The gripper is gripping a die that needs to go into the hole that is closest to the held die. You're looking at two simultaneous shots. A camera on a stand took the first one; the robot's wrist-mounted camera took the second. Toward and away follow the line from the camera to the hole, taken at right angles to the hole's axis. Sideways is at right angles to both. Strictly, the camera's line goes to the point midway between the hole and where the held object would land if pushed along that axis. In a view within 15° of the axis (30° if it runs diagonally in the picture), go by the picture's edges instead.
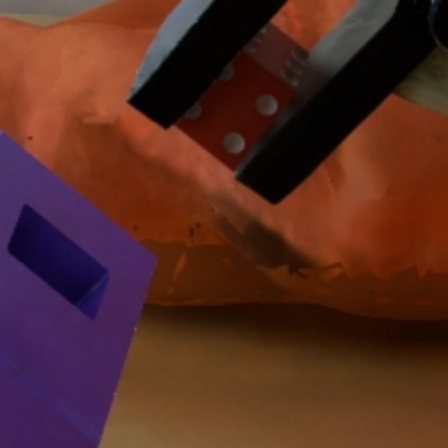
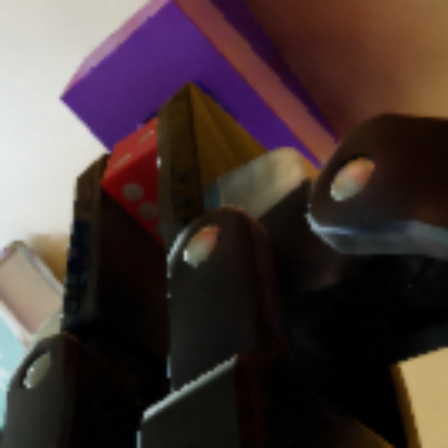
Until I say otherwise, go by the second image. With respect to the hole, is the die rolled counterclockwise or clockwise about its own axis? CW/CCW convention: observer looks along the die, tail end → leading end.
clockwise
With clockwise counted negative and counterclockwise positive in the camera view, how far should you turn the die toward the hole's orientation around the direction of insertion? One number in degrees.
+5°
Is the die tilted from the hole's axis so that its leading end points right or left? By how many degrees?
1° right
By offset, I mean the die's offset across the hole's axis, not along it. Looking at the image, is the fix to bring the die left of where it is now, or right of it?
The fix is to bring it right.
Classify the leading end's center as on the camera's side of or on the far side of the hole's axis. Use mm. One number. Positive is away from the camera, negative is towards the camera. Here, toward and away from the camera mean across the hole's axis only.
-5.4
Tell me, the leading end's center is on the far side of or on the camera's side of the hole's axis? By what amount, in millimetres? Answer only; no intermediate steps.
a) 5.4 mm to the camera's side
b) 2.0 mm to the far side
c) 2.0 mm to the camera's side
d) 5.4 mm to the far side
a
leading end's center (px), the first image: (209, 126)
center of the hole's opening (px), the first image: (59, 261)
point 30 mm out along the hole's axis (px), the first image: (200, 114)
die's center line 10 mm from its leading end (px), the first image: (253, 74)
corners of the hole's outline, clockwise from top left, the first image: (24, 202), (110, 272), (94, 322), (5, 250)
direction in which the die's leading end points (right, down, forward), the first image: [-0.55, 0.68, 0.48]
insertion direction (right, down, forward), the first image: [-0.61, 0.65, 0.45]
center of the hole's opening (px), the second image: (193, 132)
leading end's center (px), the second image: (177, 155)
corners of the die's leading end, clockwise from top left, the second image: (112, 145), (186, 94), (243, 166), (169, 213)
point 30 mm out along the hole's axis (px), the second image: (184, 195)
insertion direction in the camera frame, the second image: [0.04, -0.26, 0.97]
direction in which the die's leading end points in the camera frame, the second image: [0.06, -0.32, 0.94]
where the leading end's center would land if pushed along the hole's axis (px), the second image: (187, 103)
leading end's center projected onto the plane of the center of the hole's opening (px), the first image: (81, 259)
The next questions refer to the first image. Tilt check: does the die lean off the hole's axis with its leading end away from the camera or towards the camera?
away
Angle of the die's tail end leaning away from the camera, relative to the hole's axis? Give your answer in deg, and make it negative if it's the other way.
-2
